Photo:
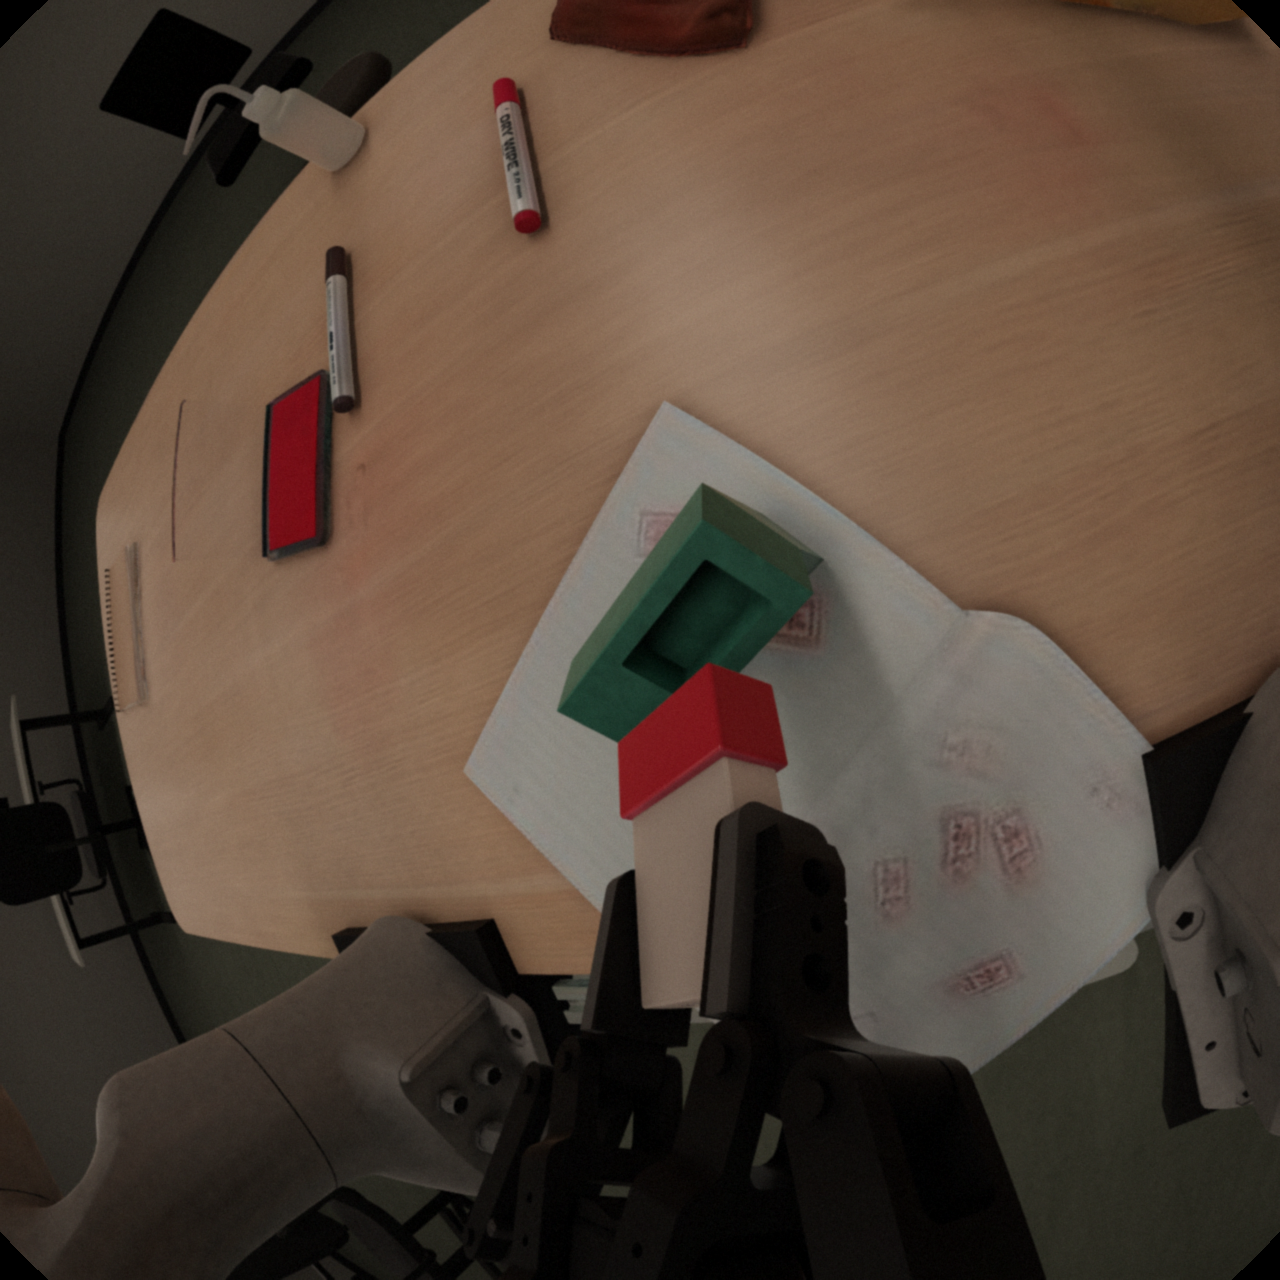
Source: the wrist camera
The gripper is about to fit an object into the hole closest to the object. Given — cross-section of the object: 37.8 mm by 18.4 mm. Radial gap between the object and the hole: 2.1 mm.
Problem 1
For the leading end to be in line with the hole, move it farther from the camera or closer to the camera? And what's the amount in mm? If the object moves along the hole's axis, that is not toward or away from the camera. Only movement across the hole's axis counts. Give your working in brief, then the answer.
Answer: Leading end at (690, 714), hole at (694, 635)
Gap along the axis ≈ 32.4 mm
Pushed straight in, it lands at (693, 636)
Its miss has a component of 1.5 px farther from the camera
Scale that way ≈ 2.99 px/mm
Offset = 1.5 / 2.99 = 0.5 mm
Final answer: Closer, 0.5 mm
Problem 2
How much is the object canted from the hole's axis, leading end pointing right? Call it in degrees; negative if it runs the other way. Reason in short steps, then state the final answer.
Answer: Leading end at (690, 714)
30 mm back along its center line: (704, 835)
If it were straight, that would be at (686, 815)
The difference has a component of 19.2 px right
At about 4.92 px/mm, that's 19.2 / 4.92 = 3.9 mm
Its back end leans asin(3.9 / 30) = 7° that way, so its leading end points left
Final answer: -7
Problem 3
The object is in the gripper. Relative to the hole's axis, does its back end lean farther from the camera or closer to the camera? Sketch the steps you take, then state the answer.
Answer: Leading end at (690, 714)
30 mm back along its center line: (704, 835)
If it were straight, that would be at (686, 815)
The difference has a component of 24.4 px farther from the camera
At about 2.97 px/mm, that's 24.4 / 2.97 = 8.2 mm
Its back end leans asin(8.2 / 30) = 16° that way, so its leading end points closer to the camera
Final answer: Farther
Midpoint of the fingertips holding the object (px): (707, 884)
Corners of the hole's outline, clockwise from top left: (705, 558), (773, 602), (684, 700), (620, 665)
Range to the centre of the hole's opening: 16.6 cm
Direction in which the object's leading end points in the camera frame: [-0.05, -0.77, 0.63]
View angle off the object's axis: 58°
